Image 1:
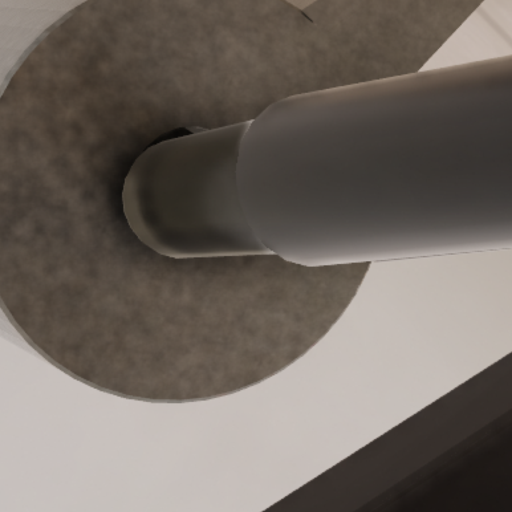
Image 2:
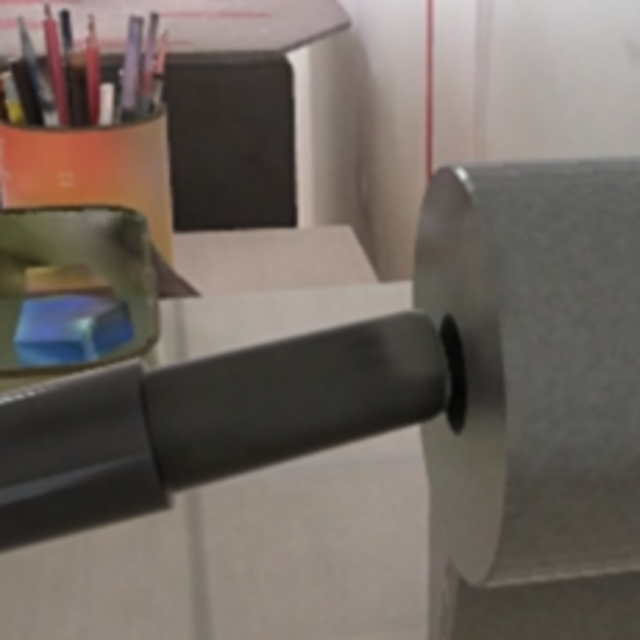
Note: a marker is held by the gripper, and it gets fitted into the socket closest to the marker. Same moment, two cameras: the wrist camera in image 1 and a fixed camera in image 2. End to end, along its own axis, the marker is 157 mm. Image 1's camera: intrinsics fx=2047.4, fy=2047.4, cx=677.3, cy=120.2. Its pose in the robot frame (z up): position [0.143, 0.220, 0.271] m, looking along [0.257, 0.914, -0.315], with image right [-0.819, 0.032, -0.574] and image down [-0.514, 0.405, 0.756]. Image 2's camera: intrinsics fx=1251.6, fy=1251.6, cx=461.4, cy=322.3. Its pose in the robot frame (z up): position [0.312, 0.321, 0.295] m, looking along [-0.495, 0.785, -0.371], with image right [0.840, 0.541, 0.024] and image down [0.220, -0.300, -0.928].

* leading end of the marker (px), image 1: (166, 201)
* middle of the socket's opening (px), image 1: (192, 190)
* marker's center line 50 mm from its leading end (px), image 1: (410, 167)
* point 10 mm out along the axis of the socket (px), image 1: (224, 199)
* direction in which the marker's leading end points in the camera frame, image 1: [-0.64, 0.09, 0.77]
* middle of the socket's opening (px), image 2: (452, 374)
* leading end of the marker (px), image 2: (443, 357)
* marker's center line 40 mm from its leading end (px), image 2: (82, 451)
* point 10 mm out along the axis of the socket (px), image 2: (365, 380)
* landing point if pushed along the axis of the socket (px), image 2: (456, 356)
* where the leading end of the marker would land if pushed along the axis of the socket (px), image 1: (162, 200)
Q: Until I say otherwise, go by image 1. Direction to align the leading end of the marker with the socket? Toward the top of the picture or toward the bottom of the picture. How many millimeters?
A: up, 1.9 mm
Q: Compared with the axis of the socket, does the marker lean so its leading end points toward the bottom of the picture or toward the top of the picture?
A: down
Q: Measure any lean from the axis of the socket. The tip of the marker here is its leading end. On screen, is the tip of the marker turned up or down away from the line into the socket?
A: down
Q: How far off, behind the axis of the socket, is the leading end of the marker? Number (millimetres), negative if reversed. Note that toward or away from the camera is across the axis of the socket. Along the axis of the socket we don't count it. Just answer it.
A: -3.0
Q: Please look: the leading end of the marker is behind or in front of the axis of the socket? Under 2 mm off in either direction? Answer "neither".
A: in front
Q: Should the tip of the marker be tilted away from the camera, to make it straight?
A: Yes
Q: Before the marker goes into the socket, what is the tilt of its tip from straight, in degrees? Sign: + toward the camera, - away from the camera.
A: +3.9°
